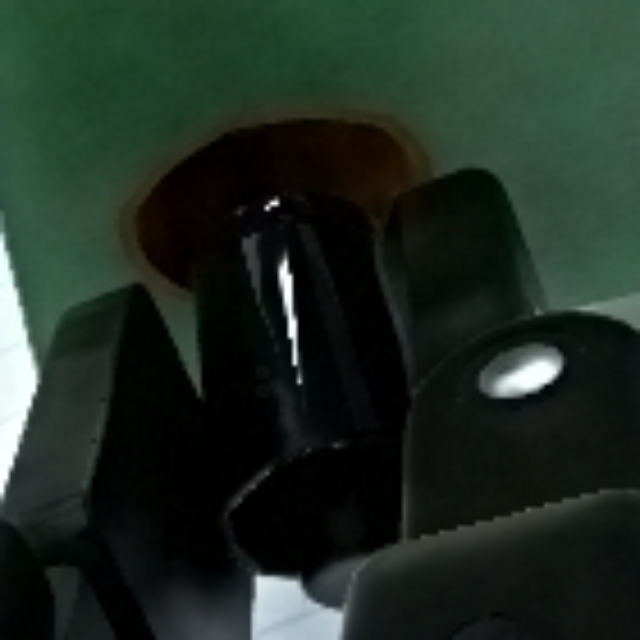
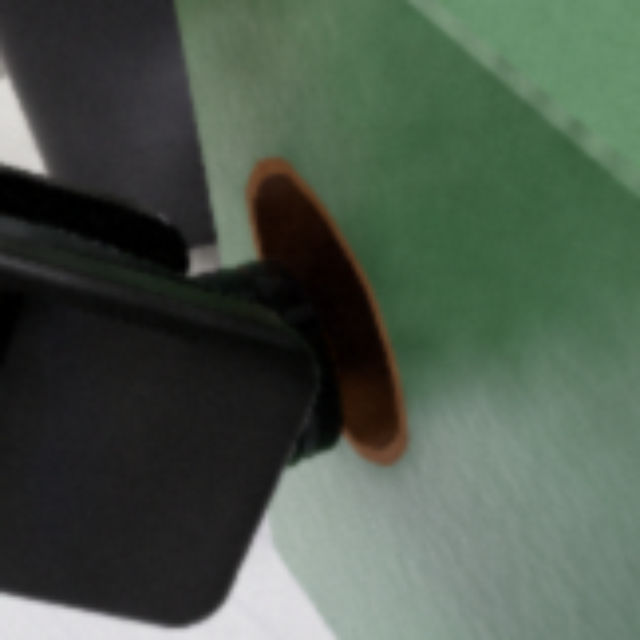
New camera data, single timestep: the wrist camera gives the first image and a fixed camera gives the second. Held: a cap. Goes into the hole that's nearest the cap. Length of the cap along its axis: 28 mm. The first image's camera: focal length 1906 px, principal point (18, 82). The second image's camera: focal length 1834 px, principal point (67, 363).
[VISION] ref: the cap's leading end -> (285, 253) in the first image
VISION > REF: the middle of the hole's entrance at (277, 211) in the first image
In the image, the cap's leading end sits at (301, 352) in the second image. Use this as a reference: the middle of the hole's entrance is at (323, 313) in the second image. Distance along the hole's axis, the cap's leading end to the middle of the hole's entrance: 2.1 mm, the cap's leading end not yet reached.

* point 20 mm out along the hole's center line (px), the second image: (72, 419)
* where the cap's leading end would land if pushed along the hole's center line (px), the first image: (279, 231)
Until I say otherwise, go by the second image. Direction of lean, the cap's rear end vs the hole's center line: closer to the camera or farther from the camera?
closer
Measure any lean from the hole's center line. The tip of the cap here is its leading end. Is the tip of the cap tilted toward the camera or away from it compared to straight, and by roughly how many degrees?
Away from the camera, 2°
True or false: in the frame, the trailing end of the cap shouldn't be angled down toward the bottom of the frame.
False
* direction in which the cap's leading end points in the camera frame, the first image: [-0.09, -0.71, 0.70]
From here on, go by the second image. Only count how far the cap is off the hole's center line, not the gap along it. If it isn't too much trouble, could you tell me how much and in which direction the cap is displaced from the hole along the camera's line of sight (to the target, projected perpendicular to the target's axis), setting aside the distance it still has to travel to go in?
1.8 mm away from the camera
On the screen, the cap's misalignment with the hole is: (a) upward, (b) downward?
(b) downward
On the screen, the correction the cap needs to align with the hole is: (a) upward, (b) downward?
(a) upward
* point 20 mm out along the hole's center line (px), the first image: (341, 440)
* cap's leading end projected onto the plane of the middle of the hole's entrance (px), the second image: (327, 341)
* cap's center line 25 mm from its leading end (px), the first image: (357, 540)
